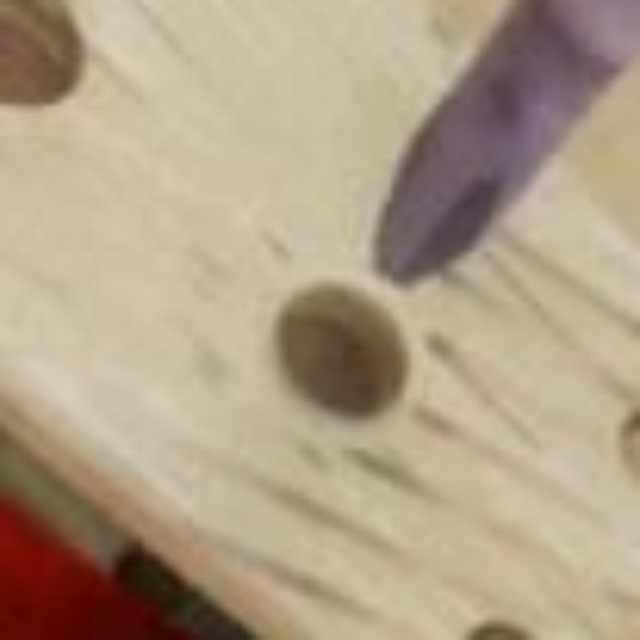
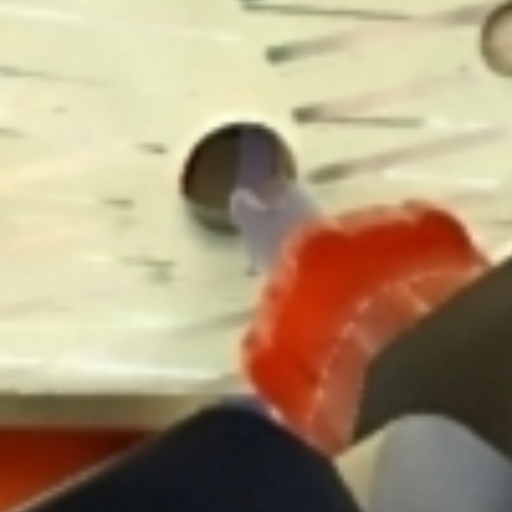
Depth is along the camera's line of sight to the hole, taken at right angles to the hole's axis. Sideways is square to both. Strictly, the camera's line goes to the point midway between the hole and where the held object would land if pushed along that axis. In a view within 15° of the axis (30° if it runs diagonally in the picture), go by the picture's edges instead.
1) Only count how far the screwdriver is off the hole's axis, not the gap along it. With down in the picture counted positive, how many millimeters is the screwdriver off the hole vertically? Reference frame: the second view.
-2.5 mm

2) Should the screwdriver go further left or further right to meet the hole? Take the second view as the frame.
right

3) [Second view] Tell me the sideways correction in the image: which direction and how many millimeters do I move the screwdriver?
Right, 1.3 mm

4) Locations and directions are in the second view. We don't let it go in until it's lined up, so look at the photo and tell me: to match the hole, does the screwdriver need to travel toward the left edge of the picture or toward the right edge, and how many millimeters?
Toward the right edge, 1.3 mm

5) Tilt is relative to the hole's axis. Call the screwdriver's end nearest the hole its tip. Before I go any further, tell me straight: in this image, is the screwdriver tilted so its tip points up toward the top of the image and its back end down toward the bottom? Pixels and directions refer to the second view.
No

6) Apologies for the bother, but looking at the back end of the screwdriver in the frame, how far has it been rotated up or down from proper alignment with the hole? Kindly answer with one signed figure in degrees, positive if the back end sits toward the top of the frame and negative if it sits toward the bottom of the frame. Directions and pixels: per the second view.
+8°

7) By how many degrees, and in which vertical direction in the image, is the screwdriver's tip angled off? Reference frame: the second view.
8° down
